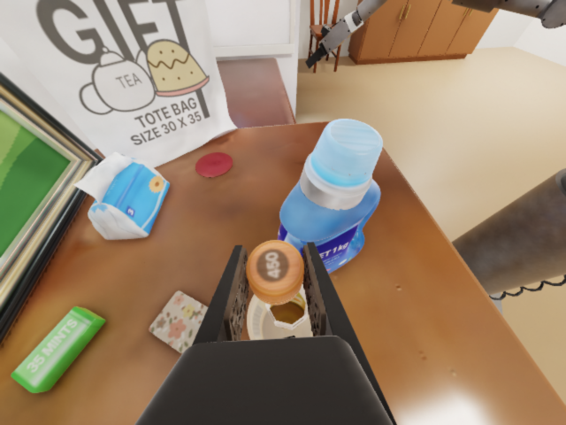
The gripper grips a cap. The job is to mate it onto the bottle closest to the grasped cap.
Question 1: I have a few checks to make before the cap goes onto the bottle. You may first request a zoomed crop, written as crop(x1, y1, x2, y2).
crop(240, 210, 380, 350)
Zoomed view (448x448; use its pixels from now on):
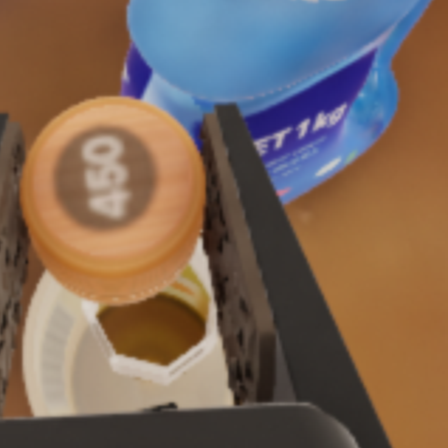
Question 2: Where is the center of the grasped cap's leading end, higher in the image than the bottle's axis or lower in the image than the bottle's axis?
higher
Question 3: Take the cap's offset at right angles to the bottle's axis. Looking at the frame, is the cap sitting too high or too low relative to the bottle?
Too high
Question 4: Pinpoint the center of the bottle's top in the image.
(154, 292)
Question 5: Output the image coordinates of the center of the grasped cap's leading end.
(116, 213)
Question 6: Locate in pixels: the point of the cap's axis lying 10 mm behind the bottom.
(114, 194)
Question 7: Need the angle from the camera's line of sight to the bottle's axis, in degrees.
11
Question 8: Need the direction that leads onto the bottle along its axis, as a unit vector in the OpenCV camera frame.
[0.01, 0.58, 0.81]
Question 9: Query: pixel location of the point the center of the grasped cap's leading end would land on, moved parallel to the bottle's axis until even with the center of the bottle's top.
(117, 220)
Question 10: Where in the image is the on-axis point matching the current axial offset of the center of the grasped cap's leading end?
(154, 287)
